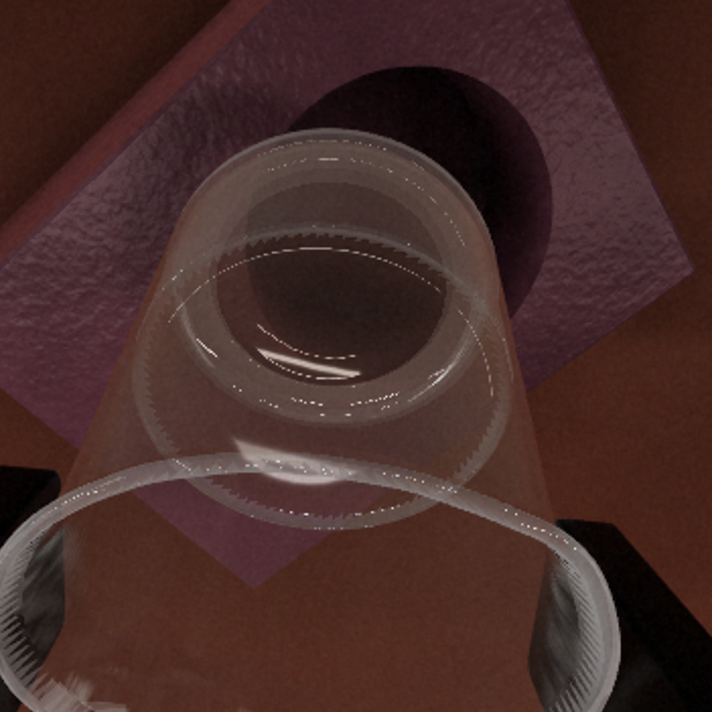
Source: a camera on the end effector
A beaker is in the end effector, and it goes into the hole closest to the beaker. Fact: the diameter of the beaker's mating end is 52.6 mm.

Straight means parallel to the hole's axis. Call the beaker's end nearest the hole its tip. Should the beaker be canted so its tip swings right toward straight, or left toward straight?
Left

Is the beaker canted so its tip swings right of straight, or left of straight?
Right

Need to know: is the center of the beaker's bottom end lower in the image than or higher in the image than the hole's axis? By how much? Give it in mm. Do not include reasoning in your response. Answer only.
4.6 mm lower

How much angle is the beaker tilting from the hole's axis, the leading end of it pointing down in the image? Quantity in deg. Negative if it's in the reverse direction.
-10

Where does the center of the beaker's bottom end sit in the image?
(330, 288)

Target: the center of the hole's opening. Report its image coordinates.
(401, 242)

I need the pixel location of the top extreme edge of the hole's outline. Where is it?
(414, 65)

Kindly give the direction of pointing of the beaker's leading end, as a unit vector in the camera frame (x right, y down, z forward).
[0.07, -0.69, 0.72]

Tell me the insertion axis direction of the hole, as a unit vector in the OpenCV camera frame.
[-0.15, -0.55, 0.82]

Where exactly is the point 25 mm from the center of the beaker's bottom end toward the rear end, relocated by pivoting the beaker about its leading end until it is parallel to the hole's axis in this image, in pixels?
(363, 353)

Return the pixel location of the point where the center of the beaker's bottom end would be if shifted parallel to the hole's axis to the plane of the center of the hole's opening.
(322, 272)
